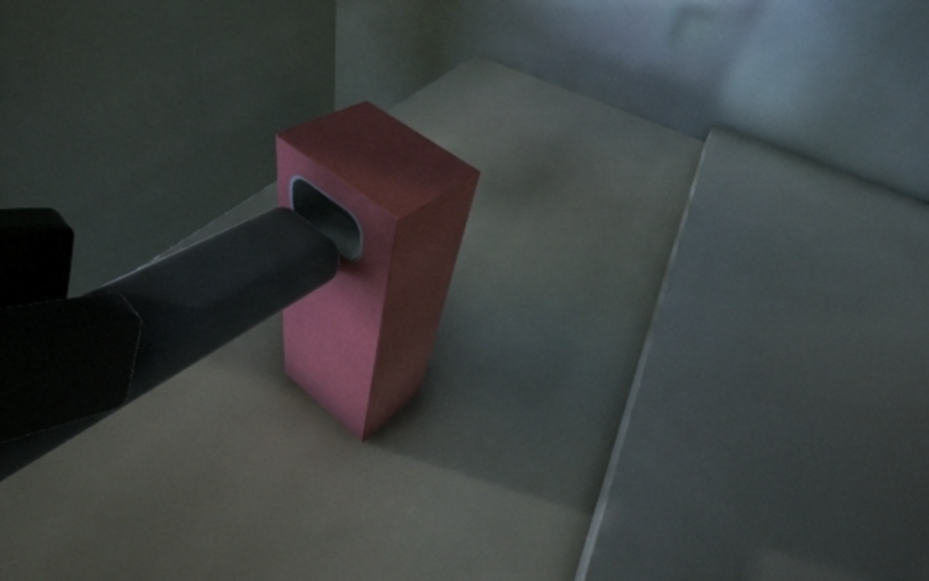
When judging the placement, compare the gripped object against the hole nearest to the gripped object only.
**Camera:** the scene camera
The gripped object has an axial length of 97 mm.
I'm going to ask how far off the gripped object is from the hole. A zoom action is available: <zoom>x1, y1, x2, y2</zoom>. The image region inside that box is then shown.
<zoom>90, 90, 450, 450</zoom>
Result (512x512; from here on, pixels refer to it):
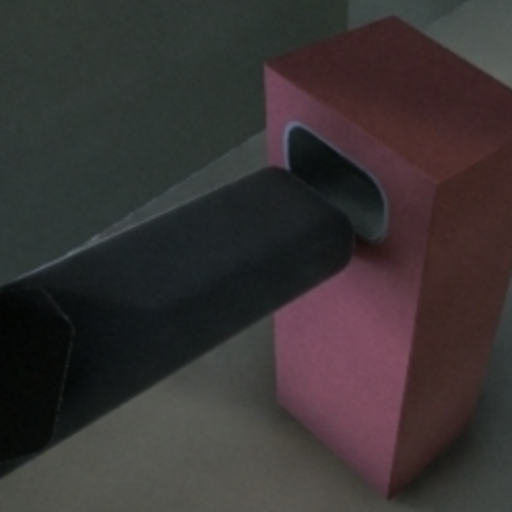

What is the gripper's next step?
Shift the gripped object 3.1 mm toward the top of the picture and 6.7 mm to the near side. Then guide it straight in.
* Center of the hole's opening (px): (334, 183)
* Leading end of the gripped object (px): (320, 209)
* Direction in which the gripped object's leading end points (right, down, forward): [0.60, -0.47, 0.65]
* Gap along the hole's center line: 1.3 mm
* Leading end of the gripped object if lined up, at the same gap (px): (328, 186)
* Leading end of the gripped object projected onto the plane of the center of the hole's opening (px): (325, 207)
